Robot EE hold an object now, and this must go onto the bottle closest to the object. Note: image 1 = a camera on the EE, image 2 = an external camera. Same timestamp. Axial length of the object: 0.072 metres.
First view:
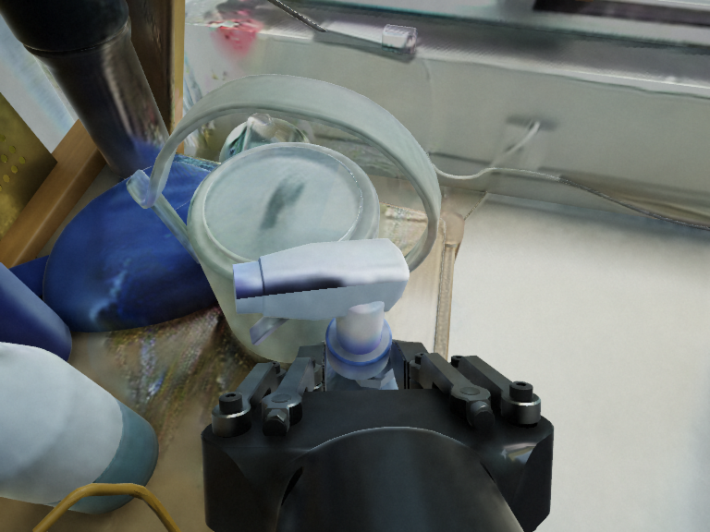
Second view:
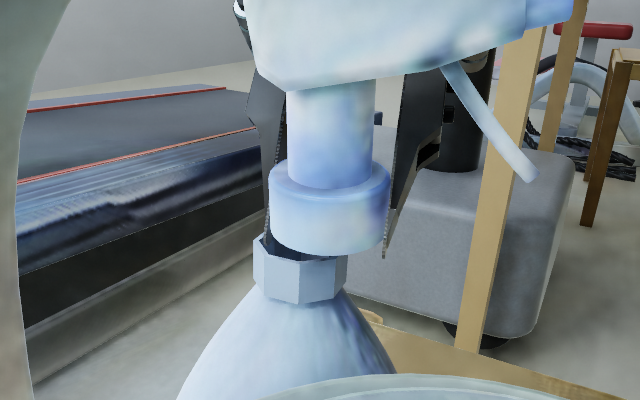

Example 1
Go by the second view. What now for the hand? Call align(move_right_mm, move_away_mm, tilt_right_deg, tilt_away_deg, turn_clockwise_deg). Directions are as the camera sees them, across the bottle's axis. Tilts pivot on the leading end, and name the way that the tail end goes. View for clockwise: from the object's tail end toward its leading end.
align(-7.6, 2.5, 2, 5, 0)
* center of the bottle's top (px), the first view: [373, 356]
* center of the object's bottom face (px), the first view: [358, 350]
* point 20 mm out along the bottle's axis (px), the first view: [374, 340]
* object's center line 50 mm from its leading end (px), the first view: [361, 292]
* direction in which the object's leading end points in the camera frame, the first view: [-0.02, 0.63, 0.77]
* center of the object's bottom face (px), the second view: [328, 225]
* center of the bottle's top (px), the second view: [301, 242]
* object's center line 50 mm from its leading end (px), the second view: [331, 39]
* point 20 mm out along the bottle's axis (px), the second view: [303, 175]
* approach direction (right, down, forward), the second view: [-0.04, 0.93, 0.36]
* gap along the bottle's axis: 6.7 mm
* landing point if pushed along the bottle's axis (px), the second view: [327, 247]
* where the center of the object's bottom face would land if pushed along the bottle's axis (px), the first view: [358, 355]
